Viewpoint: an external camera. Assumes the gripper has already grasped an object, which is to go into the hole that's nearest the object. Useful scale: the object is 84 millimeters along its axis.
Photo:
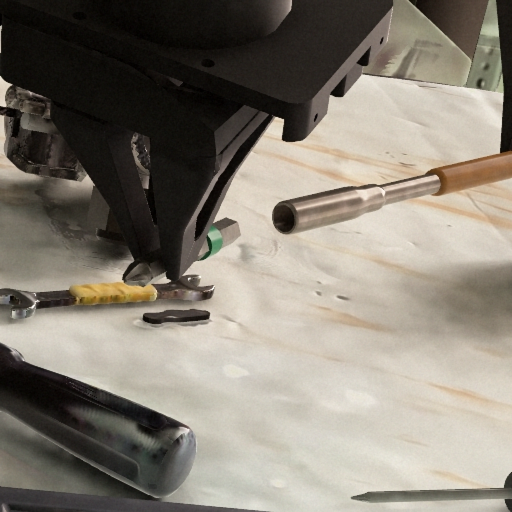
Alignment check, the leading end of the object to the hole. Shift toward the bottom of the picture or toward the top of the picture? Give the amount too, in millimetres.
Down, 0.6 mm
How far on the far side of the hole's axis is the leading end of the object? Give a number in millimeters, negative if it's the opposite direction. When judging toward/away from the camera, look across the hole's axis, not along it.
-3.0
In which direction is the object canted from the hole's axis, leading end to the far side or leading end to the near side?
Far side
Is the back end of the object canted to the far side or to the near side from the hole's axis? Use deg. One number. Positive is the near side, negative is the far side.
+19.2
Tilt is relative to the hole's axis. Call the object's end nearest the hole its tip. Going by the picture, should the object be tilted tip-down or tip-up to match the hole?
tip-down
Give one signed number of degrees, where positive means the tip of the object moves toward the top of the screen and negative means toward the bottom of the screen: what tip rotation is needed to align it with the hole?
-5.1
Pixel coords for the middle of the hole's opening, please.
(284, 218)
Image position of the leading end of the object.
(229, 229)
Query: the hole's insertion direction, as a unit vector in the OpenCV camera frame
[0.66, -0.17, 0.73]
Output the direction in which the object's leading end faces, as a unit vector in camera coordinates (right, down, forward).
[0.37, -0.19, 0.91]
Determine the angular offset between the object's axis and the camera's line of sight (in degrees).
24.8 degrees
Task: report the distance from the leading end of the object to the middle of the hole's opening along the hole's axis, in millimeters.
31.5 mm
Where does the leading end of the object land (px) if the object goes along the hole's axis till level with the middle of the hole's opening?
(289, 215)
